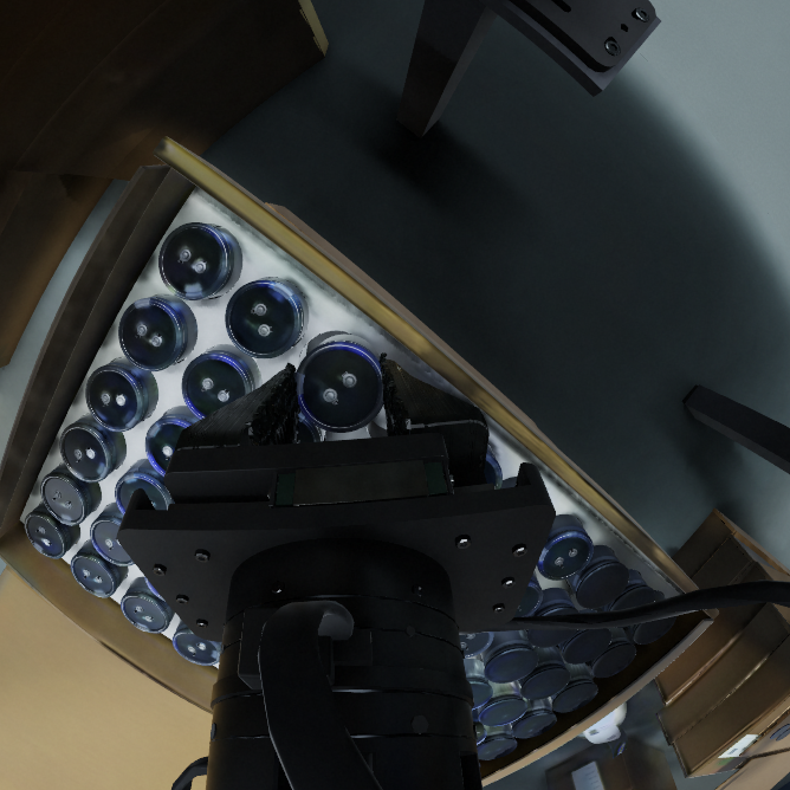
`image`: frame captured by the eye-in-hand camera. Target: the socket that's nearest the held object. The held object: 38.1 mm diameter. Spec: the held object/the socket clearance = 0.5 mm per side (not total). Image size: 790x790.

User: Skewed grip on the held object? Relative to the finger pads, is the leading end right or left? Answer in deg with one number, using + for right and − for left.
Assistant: 0.3
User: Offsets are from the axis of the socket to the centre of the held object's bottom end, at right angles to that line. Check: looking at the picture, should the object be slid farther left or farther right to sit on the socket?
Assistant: Farther left
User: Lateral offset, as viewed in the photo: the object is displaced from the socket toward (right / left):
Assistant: Right
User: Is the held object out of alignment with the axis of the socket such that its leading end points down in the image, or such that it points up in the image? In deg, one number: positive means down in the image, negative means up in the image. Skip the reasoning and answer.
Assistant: 5.8
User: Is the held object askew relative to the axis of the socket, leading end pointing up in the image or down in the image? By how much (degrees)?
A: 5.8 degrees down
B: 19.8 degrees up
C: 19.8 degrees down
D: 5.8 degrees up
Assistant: A
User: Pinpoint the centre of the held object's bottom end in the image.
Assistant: x=345, y=371
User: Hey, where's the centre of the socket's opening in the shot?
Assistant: x=335, y=368
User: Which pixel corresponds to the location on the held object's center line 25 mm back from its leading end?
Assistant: x=342, y=378
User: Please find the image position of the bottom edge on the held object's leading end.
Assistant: x=345, y=407
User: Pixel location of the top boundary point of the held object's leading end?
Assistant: x=345, y=333
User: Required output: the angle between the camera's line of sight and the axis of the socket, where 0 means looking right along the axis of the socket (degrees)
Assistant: 13.9
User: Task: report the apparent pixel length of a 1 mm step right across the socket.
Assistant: 1.9
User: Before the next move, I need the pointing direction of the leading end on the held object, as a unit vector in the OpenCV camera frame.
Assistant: [0.01, -0.16, 0.99]
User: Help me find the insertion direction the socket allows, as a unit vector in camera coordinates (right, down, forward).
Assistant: [0.01, -0.25, 0.97]
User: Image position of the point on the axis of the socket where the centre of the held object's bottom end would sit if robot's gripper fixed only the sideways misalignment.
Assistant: x=335, y=370
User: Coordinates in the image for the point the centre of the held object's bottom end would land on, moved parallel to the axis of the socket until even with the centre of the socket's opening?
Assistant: x=345, y=369
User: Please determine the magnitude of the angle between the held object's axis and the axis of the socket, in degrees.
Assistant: 5.8
